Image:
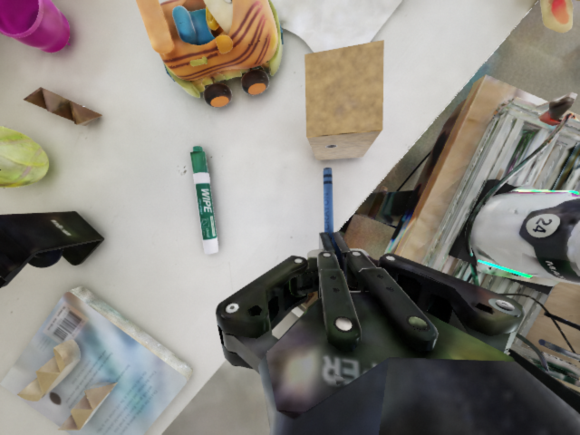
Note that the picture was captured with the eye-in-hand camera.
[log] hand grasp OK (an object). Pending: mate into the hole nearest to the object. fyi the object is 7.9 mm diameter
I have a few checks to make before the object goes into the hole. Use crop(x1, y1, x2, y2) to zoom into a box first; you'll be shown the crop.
crop(280, 140, 380, 240)
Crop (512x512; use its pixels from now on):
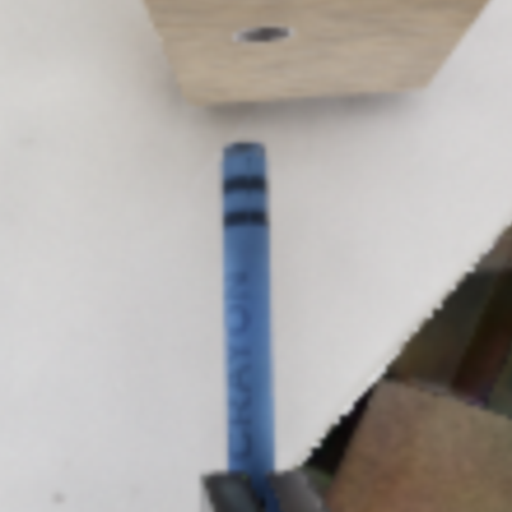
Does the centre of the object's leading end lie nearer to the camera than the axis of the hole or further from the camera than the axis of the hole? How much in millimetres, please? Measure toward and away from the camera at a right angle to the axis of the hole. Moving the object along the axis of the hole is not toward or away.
Hard to tell from this view: somewhere between 6.0 mm nearer and 7.0 mm further. I'd look again from closer, or from another side.
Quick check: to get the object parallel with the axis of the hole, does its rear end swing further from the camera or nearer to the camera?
further
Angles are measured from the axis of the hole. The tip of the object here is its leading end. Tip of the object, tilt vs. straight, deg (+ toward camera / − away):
-10°
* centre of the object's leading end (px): [243, 147]
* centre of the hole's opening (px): [263, 34]
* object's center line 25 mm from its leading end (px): [247, 291]
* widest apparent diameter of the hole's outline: 54 px
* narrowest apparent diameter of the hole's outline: 13 px
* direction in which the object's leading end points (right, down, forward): [-0.01, -1.00, 0.09]
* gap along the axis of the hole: 18.5 mm
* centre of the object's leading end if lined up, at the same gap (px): [264, 146]
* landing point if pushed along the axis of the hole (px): [242, 36]
